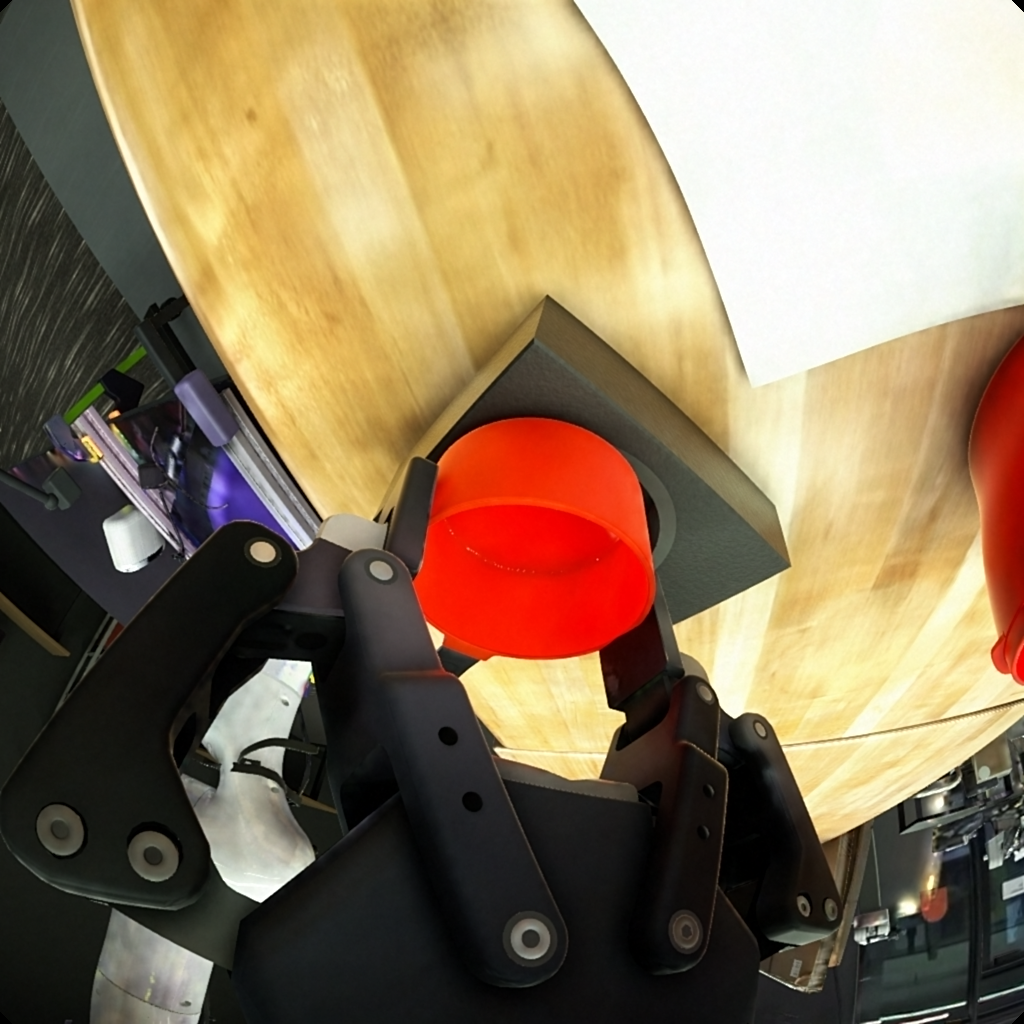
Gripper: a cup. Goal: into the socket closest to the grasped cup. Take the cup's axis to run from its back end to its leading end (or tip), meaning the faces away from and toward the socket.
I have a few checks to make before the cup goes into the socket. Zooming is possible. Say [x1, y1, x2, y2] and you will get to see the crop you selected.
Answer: [300, 250, 800, 750]
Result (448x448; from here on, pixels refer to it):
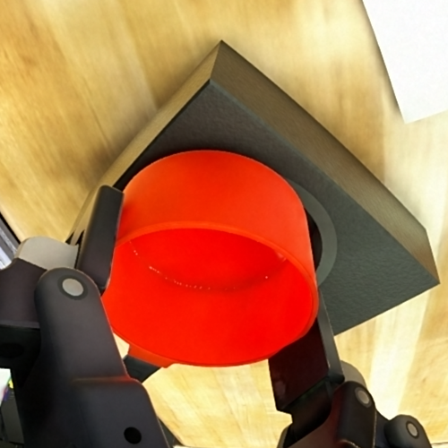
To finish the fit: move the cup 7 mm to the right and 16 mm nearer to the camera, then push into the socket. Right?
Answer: Not yet. That move goes the wrong way. Tilt the cup's back end 3 degrees to the left and 2 degrees further from the camera, pivoting on its leading end. Shift the cup 7 mm to the right and 16 mm further from the camera. Then push it straight in.
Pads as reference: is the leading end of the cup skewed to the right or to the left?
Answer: Right
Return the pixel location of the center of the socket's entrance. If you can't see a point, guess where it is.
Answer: (229, 250)
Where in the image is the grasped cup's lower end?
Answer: (211, 227)
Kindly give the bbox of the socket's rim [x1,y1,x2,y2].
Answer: [138, 176, 322, 305]
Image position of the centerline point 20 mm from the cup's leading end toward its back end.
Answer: (205, 274)
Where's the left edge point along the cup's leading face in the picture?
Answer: (119, 215)
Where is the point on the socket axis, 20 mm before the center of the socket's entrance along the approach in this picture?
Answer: (222, 295)
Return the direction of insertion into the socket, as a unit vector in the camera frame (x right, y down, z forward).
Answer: [0.16, -0.71, 0.69]
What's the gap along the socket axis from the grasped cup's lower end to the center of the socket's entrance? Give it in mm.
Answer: 6 mm
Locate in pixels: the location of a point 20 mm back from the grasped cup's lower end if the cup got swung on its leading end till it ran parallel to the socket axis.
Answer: (202, 275)
